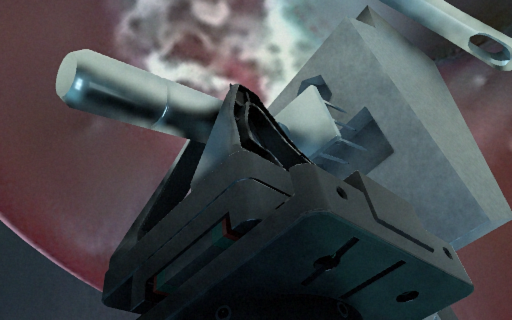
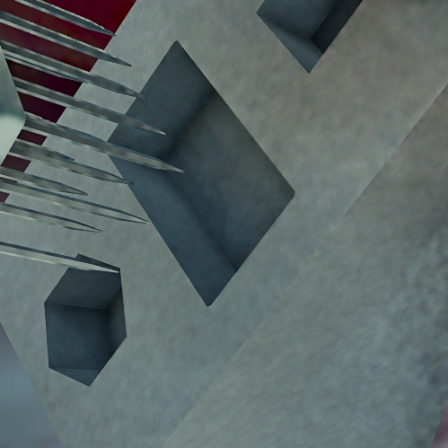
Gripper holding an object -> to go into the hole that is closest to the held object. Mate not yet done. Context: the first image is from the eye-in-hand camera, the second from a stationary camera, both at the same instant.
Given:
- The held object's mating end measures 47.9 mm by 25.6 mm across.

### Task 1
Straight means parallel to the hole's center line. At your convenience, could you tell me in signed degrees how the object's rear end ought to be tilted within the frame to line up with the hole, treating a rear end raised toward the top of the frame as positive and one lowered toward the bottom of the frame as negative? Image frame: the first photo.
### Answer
-8°
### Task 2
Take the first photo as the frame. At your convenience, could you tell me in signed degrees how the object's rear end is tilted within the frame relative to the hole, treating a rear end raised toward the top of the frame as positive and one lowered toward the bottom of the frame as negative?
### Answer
+8°
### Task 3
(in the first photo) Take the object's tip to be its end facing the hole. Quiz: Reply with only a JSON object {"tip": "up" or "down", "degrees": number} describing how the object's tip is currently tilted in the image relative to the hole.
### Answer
{"tip": "down", "degrees": 8}
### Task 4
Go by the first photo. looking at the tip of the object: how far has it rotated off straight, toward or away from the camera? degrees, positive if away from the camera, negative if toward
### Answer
+5°
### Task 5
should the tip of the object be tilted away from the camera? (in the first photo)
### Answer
no
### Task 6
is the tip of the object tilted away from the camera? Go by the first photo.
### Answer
yes
